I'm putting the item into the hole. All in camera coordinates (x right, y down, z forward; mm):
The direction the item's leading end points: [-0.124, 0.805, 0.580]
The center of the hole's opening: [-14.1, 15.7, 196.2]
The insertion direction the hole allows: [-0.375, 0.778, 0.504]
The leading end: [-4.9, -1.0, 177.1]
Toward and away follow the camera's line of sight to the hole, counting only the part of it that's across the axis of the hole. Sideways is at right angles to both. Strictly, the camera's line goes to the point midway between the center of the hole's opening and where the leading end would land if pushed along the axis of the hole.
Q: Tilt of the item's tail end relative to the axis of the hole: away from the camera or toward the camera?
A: Toward
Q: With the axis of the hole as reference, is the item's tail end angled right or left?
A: Left
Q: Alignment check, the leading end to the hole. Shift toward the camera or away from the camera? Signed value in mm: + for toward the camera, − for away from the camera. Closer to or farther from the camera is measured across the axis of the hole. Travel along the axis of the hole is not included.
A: -7.0
